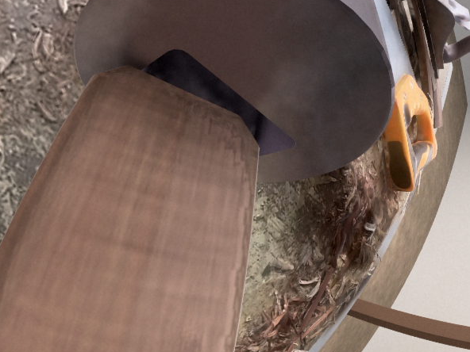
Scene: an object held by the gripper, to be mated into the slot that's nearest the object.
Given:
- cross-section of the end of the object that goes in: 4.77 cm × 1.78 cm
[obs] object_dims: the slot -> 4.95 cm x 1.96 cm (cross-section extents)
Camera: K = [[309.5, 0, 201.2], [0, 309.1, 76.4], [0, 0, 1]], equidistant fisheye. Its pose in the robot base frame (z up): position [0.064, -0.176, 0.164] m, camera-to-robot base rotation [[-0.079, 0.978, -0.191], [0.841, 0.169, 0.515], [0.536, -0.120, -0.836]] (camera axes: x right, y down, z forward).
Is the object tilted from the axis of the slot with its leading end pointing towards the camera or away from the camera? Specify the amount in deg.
8° away
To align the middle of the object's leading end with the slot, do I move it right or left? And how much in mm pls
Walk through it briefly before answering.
Leading end at (176, 105), slot at (222, 112)
Gap along the axis ≈ 2.1 mm
Pushed straight in, it lands at (178, 99)
Its miss has a component of 45.9 px left
Scale that way ≈ 3.52 px/mm
Offset = 45.9 / 3.52 = 13.0 mm
So: 13.0 mm right
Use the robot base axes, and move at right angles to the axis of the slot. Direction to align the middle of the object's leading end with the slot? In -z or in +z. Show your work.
Move right ≈ 13.0 mm, along [0.24, 0.84, 0.49]
Move away from the camera ≈ -0.9 mm, along [0.46, 0.35, -0.81]
z: 13.0 × 0.49 + -0.9 × -0.81 = 7.1 mm
So: +z
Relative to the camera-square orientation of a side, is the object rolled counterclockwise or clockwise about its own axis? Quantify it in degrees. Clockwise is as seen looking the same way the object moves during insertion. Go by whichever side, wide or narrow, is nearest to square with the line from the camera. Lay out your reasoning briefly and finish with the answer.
Across its leading end, its midline runs from (113, 77) to (236, 131)
Square to the camera, that would run from (111, 84) to (240, 126)
So it's rolled about 9° clockwise
So: 9° clockwise
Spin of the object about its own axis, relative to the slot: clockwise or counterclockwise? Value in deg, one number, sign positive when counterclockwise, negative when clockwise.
18
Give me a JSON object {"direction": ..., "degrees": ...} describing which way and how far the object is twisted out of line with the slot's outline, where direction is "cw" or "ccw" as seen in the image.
{"direction": "ccw", "degrees": 18}
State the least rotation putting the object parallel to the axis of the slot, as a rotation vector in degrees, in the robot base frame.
[4, 8, 1]
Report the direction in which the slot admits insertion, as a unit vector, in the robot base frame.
[-0.85, 0.42, -0.31]
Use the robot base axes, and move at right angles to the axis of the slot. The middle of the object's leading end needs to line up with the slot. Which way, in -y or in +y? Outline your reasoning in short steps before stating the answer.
Move right ≈ 13.0 mm, along [0.24, 0.84, 0.49]
Move away from the camera ≈ -0.9 mm, along [0.46, 0.35, -0.81]
y: 13.0 × 0.84 + -0.9 × 0.35 = 10.6 mm
So: +y
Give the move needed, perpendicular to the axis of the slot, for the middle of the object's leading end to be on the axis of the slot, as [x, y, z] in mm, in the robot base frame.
[2.7, 10.6, 7.1]
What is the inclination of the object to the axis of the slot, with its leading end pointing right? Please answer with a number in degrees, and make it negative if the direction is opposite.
-3
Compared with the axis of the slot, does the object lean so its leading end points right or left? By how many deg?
3° left
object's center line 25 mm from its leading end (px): (151, 182)
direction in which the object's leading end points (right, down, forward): [0.17, -0.65, 0.74]
